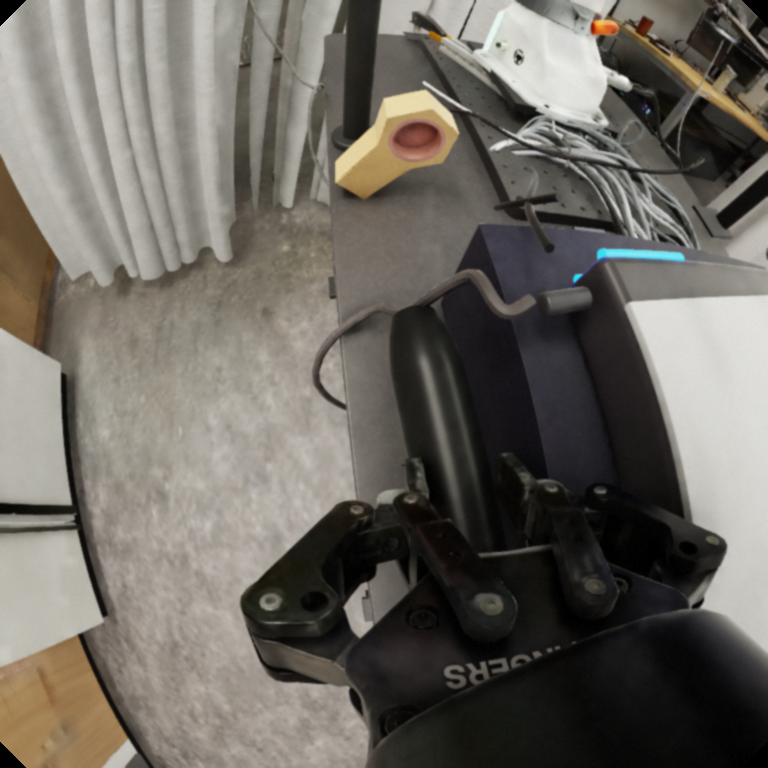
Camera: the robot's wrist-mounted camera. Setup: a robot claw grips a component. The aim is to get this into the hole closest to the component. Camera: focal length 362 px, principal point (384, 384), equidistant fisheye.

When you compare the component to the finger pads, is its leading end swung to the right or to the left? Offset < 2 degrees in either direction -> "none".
Left
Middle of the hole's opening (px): (417, 141)
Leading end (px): (412, 314)
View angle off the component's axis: 65 degrees
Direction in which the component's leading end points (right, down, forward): [-0.20, -0.94, 0.27]
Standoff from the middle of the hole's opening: 148.0 mm
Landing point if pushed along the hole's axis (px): (389, 146)
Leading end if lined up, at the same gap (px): (450, 308)
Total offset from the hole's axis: 21.4 mm
